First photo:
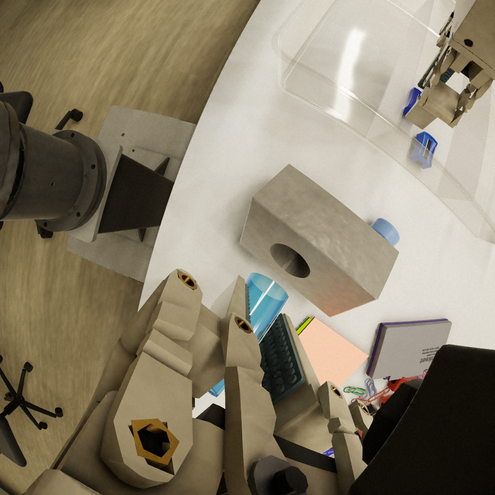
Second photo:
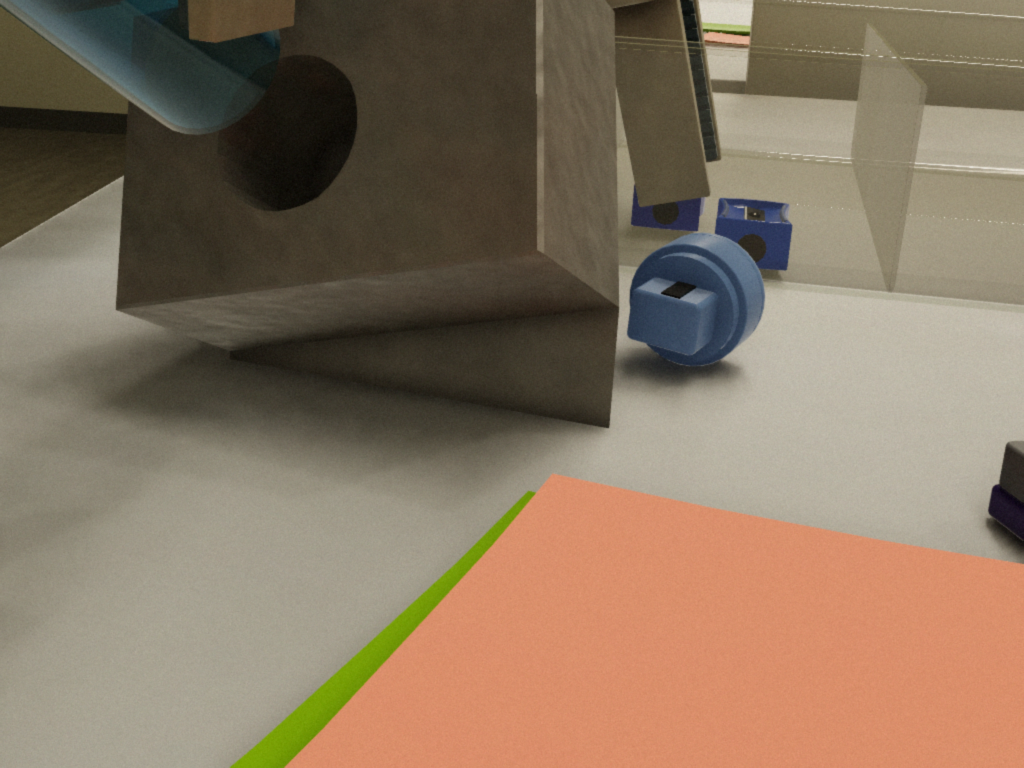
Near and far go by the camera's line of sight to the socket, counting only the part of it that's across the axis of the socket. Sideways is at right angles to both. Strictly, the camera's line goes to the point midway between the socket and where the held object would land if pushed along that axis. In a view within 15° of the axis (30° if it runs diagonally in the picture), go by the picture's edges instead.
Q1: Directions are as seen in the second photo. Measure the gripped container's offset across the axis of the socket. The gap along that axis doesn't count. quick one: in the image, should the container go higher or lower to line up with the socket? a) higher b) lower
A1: b
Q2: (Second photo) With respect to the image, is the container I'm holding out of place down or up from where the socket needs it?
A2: up
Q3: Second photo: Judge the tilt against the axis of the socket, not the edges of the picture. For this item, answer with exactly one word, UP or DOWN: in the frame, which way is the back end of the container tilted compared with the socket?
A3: UP
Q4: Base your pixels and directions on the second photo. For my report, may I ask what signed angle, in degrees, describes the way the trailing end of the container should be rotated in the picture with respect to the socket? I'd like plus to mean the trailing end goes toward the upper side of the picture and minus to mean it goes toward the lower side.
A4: -3.3°
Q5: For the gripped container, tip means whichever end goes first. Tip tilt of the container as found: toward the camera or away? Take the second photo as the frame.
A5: As found, the tip is tilted 3.8° away from the camera.
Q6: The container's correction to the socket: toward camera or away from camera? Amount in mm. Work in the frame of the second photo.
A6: Toward camera, 2.4 mm.
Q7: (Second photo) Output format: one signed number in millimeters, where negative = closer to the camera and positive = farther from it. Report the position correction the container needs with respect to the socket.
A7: -2.4
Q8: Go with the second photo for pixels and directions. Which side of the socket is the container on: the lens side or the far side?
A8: the far side
